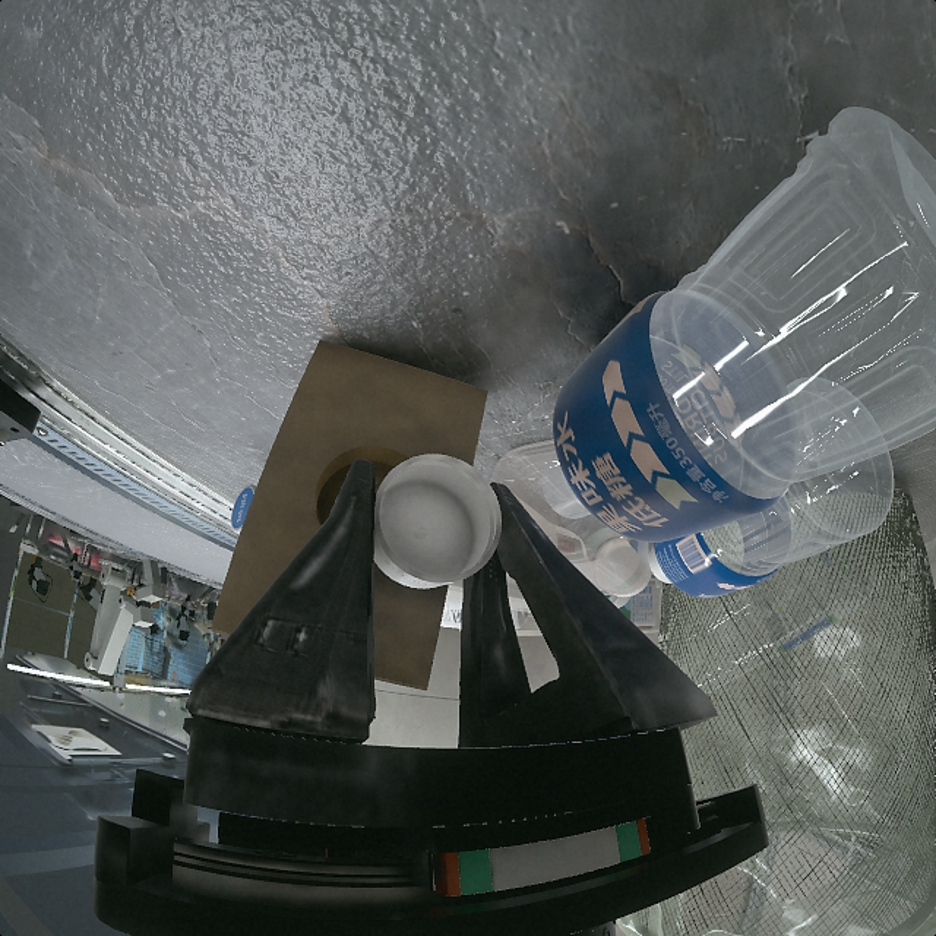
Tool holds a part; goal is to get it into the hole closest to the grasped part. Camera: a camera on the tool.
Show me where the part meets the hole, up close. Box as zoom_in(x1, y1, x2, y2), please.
zoom_in(270, 400, 610, 740)
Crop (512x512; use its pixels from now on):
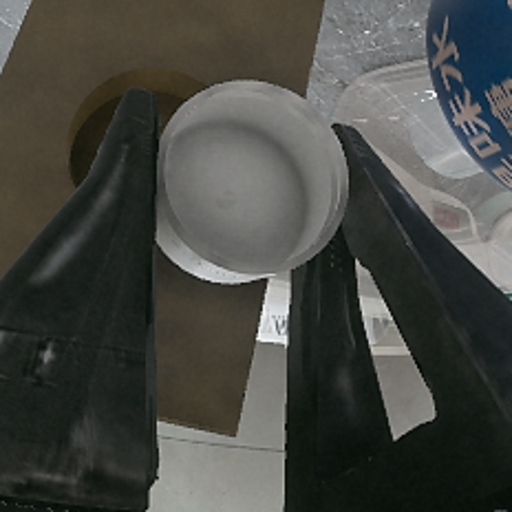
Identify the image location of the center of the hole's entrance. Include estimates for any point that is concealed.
(155, 149)
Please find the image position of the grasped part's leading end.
(226, 200)
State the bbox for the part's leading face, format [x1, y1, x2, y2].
[143, 121, 305, 283]
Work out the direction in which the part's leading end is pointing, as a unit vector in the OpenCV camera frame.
[-0.31, 0.33, 0.89]
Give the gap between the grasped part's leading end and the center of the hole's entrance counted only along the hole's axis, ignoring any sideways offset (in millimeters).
14.4 mm
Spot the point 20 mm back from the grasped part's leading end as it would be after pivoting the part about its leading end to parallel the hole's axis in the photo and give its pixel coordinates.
(249, 167)
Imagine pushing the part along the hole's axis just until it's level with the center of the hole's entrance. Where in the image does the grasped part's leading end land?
(213, 218)
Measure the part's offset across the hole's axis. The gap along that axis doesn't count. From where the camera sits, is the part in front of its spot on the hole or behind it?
in front
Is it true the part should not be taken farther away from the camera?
No
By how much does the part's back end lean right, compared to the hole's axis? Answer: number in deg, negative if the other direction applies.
3
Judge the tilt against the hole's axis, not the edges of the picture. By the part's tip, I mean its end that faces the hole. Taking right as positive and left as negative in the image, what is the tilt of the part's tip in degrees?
-3°
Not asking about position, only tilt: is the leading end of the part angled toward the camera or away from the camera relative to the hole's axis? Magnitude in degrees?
Away, 2°
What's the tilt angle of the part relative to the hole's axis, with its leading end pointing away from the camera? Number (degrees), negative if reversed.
2
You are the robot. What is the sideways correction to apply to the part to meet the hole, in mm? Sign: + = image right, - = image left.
-16.1 mm
